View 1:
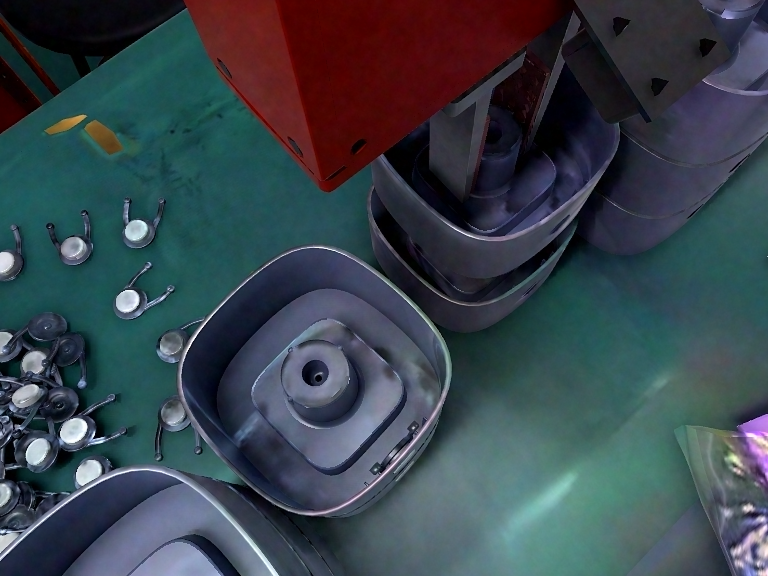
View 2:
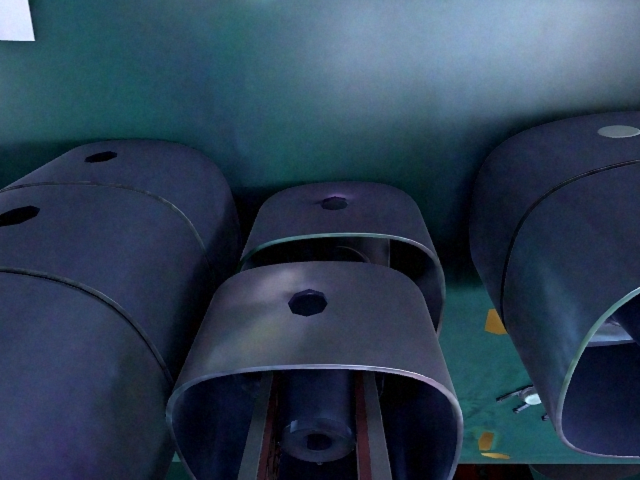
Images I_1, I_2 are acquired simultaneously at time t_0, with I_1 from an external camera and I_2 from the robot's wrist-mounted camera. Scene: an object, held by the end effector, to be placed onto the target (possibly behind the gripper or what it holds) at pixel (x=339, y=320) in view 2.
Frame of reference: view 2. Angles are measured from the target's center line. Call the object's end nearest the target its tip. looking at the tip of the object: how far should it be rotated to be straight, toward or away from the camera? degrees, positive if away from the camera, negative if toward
-2°
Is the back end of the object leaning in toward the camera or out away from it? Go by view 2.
toward
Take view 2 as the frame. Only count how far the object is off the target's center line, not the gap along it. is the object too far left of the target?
yes
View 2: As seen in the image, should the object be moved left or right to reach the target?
Right
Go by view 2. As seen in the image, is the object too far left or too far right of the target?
Too far left
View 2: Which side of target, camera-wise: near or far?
Far.
